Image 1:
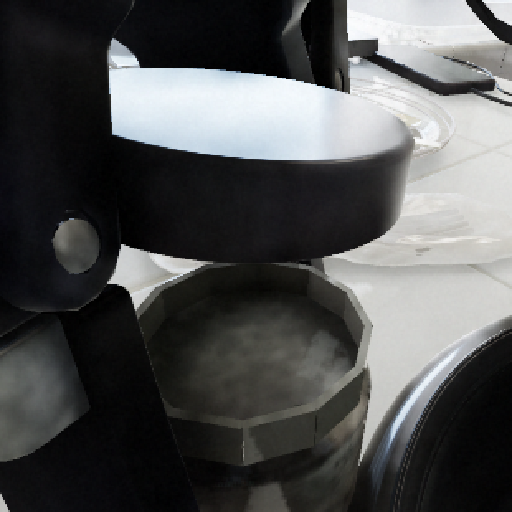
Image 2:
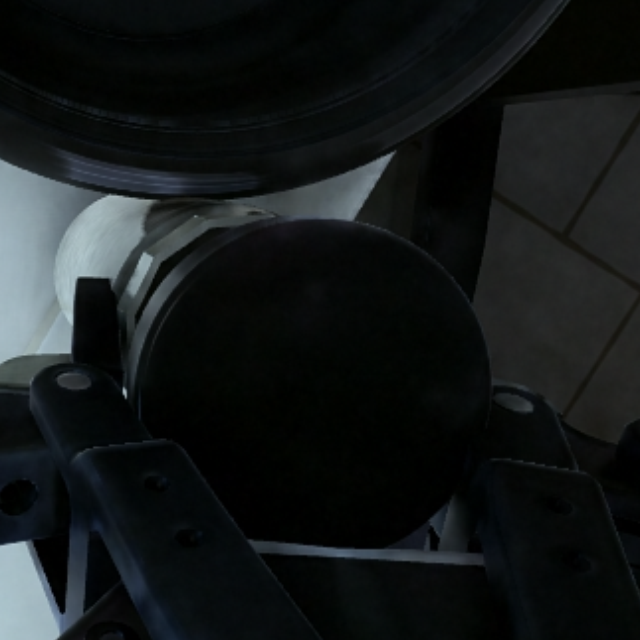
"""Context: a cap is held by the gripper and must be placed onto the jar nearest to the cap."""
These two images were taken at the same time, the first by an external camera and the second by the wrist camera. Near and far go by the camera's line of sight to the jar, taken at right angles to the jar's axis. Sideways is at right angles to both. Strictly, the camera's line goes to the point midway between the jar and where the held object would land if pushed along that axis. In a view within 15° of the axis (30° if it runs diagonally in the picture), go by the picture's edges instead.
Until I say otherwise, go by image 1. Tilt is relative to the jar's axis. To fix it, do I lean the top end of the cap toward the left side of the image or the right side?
Left side
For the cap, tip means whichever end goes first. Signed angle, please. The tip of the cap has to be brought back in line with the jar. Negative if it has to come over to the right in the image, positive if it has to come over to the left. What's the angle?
-3°
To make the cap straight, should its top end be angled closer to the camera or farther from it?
It should be angled closer to the camera.
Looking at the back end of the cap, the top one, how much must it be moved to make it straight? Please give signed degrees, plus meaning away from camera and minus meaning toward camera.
-5°
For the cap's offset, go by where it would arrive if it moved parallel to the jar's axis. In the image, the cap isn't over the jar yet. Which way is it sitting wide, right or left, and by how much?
Left, 1.2 mm
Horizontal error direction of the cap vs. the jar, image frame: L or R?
L
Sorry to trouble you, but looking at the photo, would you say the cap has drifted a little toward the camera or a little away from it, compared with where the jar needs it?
away
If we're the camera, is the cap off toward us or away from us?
away from us
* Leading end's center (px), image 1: (243, 183)
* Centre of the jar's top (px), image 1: (253, 326)
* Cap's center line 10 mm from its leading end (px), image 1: (246, 112)
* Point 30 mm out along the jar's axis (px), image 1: (251, 153)
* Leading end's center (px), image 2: (291, 380)
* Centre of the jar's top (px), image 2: (243, 333)
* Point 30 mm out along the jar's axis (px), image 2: (316, 376)
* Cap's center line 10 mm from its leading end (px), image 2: (312, 398)
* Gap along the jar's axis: 24.6 mm
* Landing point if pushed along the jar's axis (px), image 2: (235, 345)
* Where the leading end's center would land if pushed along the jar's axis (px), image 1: (245, 318)
